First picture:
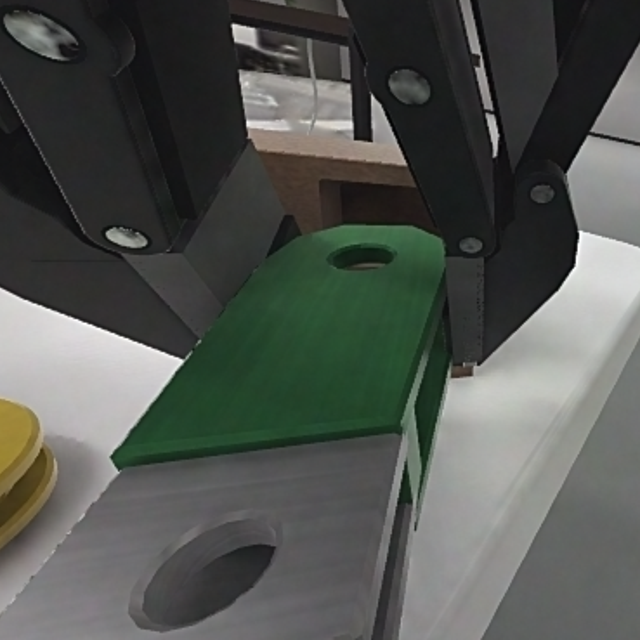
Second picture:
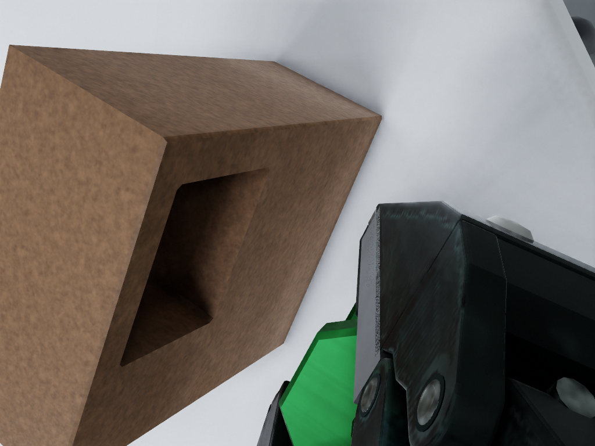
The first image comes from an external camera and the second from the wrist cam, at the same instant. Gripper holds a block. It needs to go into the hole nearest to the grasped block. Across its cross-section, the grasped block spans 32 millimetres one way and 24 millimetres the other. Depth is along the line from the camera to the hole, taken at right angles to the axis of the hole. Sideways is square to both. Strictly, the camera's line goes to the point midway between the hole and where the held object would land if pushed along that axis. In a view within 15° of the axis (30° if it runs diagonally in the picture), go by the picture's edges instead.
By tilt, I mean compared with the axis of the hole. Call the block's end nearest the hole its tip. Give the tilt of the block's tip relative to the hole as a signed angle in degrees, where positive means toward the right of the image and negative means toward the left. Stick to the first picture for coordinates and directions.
+3°
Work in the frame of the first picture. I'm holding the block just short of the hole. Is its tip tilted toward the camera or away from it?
Toward the camera.
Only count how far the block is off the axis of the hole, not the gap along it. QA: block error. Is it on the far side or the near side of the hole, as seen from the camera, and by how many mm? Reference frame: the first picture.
Far side, 2.2 mm
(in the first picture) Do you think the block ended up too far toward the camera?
No
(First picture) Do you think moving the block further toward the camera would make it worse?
No
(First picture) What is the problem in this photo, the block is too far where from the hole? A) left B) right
B
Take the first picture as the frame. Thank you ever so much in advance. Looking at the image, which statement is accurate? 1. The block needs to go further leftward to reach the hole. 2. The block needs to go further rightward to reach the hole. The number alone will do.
1
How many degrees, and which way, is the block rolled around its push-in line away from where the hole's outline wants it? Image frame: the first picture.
4° counterclockwise.
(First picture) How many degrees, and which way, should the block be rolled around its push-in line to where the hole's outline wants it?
4° clockwise.
